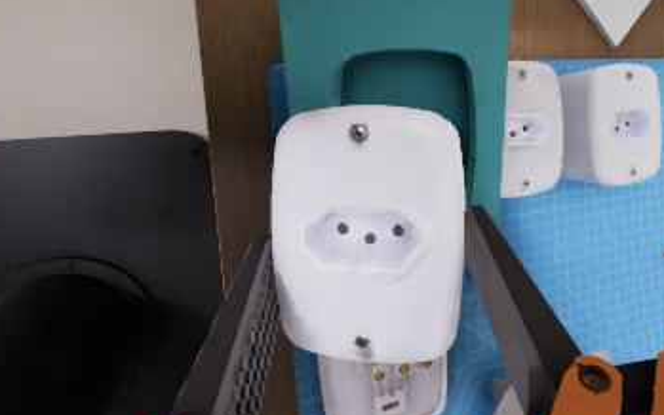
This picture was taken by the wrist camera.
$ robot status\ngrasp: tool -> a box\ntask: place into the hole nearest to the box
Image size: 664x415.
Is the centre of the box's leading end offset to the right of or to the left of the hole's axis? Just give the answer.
Left

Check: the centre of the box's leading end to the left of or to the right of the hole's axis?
Left

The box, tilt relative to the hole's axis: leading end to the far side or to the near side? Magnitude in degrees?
Far side, 12°

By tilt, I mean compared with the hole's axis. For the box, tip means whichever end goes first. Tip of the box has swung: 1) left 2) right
2

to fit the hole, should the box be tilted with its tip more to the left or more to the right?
left

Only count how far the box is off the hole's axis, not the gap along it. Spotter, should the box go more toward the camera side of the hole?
Yes

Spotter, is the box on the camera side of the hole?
No
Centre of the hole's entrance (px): (404, 145)
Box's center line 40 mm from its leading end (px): (366, 233)
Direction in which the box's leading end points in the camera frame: [0.18, -0.07, 0.98]
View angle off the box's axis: 16°

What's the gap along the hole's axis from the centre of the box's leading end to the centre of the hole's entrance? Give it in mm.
Can't tell exactly at this size: about 12 to 32 mm. A closer look would help.
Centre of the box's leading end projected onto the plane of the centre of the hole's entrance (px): (394, 194)
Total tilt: 16°
